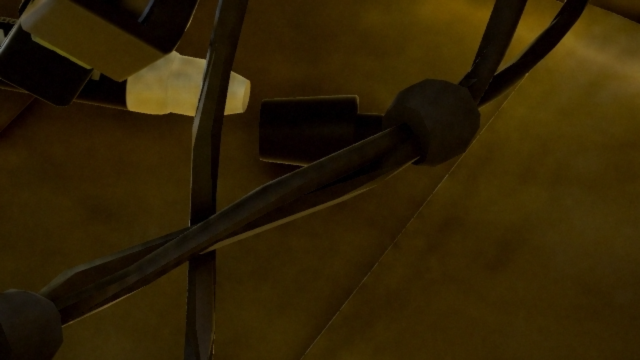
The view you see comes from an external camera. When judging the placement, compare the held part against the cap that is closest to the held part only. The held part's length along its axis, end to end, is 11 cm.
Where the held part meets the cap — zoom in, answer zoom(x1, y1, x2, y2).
zoom(130, 0, 350, 220)
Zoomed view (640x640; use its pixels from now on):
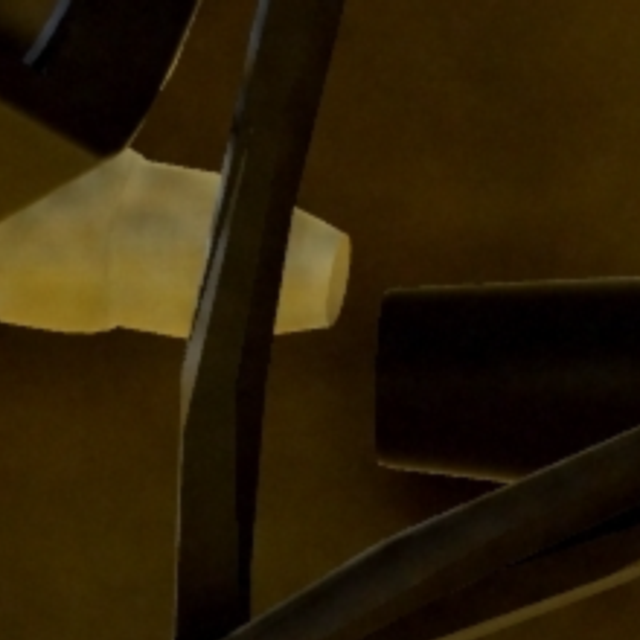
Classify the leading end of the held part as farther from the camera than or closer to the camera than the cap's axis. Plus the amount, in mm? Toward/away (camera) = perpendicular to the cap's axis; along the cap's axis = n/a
Unclear from this view: somewhere between 13.0 mm closer and 2.0 mm farther. A closer look or another angle would help.
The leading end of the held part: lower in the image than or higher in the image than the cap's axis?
Higher
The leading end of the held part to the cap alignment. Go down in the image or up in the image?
Down
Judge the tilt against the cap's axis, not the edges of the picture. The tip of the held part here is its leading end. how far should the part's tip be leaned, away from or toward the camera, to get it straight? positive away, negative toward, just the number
+6.3°
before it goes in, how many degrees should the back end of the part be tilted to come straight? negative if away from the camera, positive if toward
+6.3°
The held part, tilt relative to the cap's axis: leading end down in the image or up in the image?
Down
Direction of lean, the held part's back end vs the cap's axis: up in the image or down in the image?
Up
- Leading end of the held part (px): (338,280)
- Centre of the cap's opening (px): (385,377)
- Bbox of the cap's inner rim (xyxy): [378, 292, 391, 462]
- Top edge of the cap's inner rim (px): (388,291)
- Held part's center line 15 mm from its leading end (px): (169,250)
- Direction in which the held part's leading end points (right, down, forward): [0.97, 0.18, -0.15]
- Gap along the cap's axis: 4.3 mm
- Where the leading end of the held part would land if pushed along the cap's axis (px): (388,282)
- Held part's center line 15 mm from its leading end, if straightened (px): (163,273)
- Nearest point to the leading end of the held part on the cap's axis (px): (335,375)
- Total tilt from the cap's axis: 10.1°
